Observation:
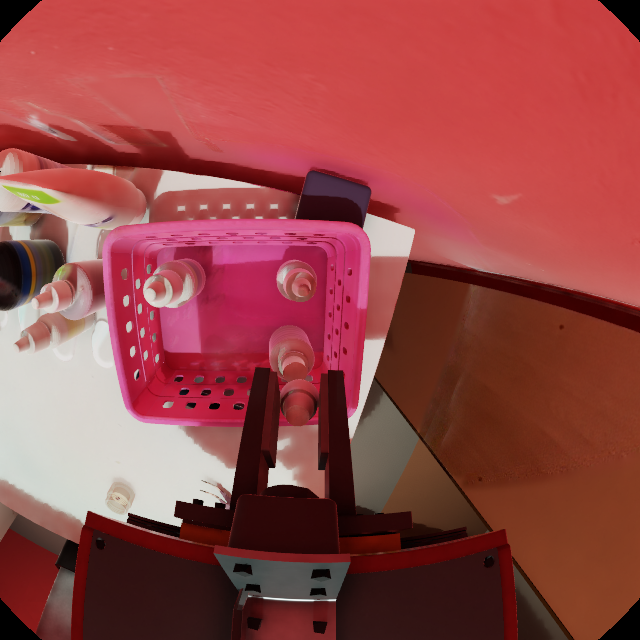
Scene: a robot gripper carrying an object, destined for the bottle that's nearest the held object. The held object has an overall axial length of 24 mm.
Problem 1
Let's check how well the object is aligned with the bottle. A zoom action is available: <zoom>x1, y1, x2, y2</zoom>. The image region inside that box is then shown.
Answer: <zoom>240, 340, 340, 440</zoom>
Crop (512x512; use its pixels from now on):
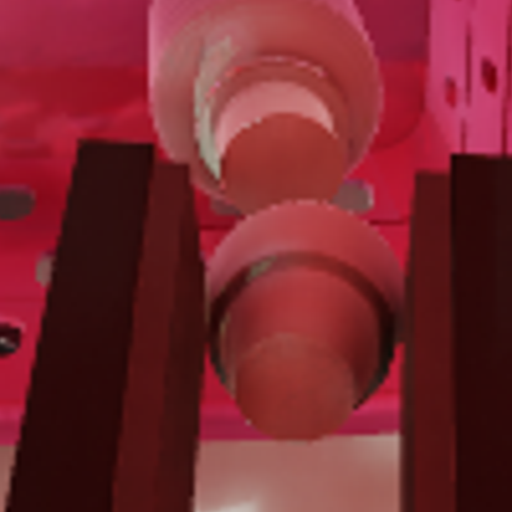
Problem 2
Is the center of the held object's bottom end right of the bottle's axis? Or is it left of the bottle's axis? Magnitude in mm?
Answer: 0.3 mm left
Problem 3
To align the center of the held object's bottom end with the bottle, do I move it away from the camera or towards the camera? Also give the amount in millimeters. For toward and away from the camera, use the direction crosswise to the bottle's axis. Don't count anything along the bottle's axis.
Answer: 0.2 mm away
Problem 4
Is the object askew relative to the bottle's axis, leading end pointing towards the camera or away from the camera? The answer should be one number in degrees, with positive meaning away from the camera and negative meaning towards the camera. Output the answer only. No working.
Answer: 12.0
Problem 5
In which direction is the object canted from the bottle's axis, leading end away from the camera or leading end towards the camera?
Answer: Away
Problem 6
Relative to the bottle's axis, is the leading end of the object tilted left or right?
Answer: Right
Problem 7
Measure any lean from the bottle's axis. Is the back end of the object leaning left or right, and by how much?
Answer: Left, 5.7°
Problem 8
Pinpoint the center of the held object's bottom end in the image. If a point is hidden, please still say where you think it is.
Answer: x=305, y=296
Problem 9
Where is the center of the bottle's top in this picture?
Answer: x=282, y=170
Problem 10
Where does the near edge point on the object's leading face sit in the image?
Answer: x=287, y=200
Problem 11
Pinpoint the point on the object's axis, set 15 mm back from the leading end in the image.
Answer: x=299, y=351
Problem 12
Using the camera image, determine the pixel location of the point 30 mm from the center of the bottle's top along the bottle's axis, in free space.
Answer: x=309, y=299
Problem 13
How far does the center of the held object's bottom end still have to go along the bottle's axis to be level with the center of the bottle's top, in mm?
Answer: 29.7 mm
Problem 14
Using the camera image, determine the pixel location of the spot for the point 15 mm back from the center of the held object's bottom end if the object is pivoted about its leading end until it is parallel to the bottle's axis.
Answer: x=322, y=379
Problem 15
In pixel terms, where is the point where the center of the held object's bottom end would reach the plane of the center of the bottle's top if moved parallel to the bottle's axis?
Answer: x=279, y=169
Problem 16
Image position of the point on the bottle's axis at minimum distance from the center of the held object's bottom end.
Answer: x=308, y=297
